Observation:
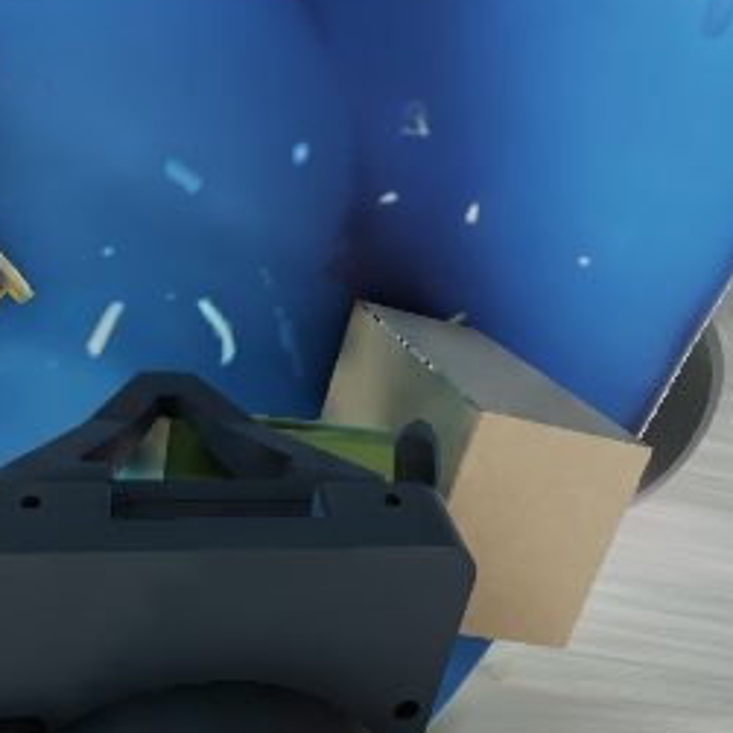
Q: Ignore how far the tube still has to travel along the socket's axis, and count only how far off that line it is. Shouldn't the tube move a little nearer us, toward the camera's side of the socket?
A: Yes

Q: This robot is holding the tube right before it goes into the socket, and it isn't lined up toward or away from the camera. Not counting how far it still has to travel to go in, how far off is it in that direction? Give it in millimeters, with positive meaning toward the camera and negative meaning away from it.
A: -6.9 mm

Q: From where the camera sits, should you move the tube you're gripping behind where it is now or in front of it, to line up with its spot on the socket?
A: In front

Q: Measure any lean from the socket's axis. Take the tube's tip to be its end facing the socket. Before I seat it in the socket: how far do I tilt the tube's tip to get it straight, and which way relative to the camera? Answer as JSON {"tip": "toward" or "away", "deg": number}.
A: {"tip": "away", "deg": 13}

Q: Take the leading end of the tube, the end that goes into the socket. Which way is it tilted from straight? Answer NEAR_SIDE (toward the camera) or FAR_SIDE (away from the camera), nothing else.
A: NEAR_SIDE

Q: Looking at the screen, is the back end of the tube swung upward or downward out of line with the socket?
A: downward

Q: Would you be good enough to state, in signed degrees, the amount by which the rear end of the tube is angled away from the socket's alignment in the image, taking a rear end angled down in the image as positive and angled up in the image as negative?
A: +5°

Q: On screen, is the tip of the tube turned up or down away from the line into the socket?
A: up
